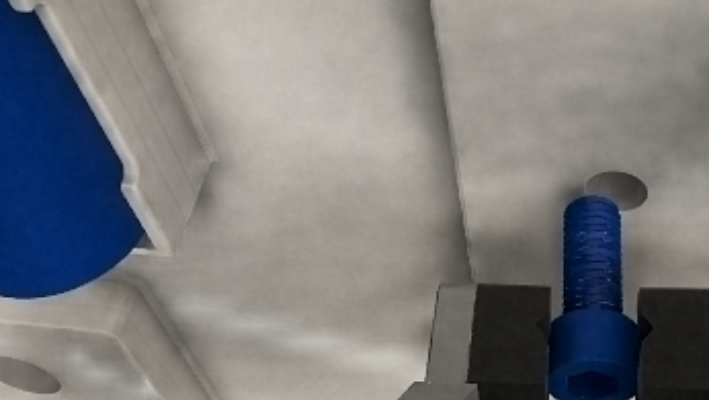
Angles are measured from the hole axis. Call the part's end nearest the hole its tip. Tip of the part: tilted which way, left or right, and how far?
6° to the left
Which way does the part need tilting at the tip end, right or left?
Right
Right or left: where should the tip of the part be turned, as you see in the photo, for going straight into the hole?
right
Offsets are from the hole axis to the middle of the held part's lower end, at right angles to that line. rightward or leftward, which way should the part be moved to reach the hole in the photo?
rightward
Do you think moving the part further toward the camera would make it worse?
No
